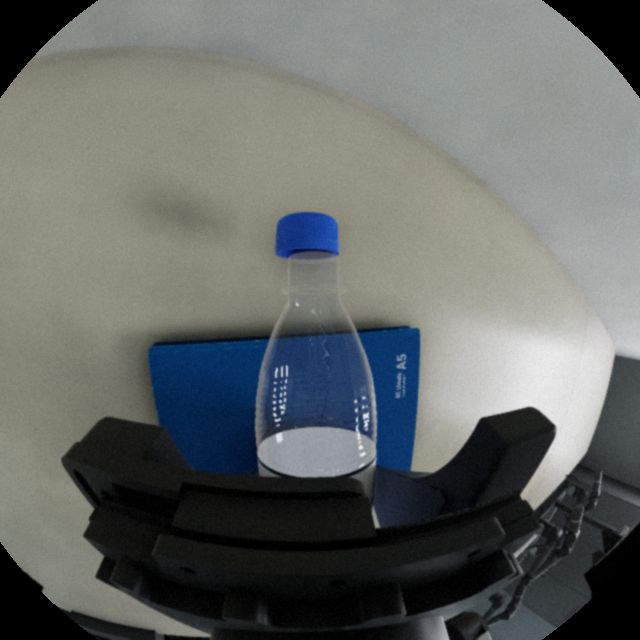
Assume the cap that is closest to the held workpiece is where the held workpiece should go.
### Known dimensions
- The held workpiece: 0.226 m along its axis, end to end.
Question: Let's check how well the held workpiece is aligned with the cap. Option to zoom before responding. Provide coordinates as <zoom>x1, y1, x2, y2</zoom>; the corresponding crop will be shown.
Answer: <zoom>200, 200, 460, 460</zoom>
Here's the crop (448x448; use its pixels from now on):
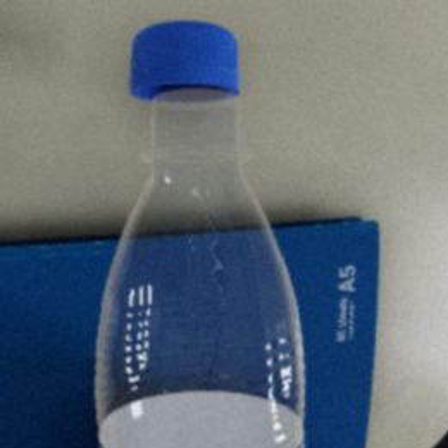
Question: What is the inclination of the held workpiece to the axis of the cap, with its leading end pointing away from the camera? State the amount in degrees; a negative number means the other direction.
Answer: 4
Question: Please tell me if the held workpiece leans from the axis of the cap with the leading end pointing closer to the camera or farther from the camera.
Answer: Farther
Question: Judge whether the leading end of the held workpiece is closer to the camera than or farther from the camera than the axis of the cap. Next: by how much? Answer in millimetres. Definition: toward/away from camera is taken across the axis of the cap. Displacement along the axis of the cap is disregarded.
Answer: Unclear from this view: probably between 5 mm closer and 6 mm farther. I'd look again from closer, or from another side.
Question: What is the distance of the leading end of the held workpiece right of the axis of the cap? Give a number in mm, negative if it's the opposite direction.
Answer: 3
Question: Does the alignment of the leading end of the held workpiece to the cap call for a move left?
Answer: Yes
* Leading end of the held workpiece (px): [195, 100]
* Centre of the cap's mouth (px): [184, 93]
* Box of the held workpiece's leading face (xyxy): [152, 88, 238, 110]
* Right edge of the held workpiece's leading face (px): [238, 100]
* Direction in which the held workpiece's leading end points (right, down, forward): [-0.02, -1.00, 0.03]
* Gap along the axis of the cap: 1 mm
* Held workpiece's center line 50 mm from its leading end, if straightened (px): [195, 270]
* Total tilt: 4 degrees
